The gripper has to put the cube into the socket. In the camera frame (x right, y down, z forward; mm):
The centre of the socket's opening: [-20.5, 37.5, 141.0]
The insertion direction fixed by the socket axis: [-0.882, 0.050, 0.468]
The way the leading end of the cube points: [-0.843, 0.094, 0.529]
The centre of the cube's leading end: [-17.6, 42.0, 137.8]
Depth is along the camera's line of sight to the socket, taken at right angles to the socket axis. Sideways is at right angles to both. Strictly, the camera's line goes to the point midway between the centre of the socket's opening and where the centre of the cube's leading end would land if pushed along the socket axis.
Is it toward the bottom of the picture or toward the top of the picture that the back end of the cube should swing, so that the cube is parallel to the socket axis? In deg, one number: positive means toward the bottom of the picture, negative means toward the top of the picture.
+1

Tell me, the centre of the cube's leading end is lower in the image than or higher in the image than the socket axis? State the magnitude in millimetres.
Lower, 5 mm

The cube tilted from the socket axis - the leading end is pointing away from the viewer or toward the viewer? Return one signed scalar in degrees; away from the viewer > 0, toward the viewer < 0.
+5
